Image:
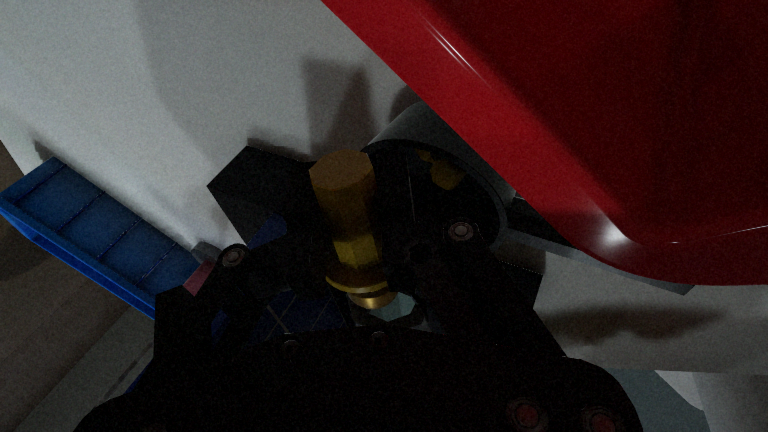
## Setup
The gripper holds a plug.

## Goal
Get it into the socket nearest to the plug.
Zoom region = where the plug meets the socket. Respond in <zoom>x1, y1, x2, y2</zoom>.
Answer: <zoom>250, 150, 490, 390</zoom>
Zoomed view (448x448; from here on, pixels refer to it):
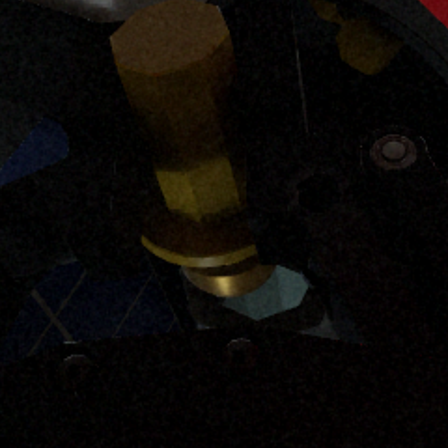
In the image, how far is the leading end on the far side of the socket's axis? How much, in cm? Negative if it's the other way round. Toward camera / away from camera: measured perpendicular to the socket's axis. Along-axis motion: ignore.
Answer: -0.04
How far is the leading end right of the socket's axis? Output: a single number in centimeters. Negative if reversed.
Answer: -0.44
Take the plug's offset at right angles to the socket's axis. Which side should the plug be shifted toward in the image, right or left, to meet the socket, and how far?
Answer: Right, 4.4 mm
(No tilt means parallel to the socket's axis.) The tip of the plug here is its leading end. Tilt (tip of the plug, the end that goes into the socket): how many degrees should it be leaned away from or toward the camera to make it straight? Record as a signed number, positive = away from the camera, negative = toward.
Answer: 6°
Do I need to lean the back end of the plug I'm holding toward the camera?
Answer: Yes.
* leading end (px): [234, 262]
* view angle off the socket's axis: 29°
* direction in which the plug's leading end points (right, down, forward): [0.15, 0.70, 0.70]
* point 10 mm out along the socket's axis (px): [254, 236]
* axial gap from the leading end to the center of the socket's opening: 0.39 cm
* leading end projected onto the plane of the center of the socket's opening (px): [237, 272]
